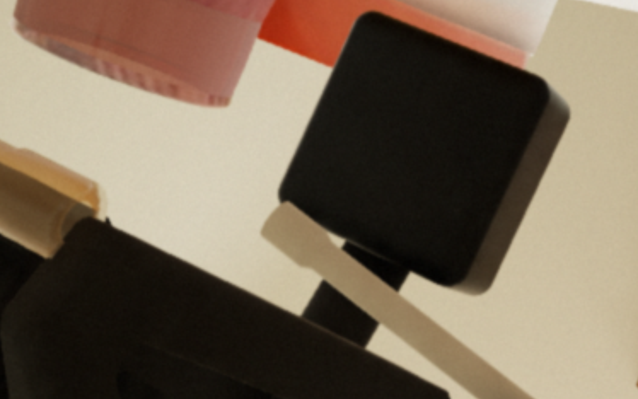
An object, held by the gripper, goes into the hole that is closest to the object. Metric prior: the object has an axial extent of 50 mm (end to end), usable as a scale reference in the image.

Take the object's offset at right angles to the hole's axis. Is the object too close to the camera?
Yes.
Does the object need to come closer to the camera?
No.
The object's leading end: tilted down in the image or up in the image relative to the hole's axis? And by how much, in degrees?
14° up
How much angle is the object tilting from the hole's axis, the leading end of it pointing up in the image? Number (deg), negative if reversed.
14
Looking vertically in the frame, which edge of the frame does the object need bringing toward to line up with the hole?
The bottom edge
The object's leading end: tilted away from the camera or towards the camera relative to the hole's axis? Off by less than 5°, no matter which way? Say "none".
Towards
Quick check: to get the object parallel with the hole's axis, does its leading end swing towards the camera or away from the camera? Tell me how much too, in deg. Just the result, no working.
11° away
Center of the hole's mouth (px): [76, 222]
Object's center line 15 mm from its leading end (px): [397, 314]
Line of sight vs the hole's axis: 55°
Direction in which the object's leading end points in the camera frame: [-0.77, -0.60, 0.22]
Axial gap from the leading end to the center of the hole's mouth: 21.4 mm
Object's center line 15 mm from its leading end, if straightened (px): [410, 274]
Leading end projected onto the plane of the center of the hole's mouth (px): [98, 145]
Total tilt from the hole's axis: 18°
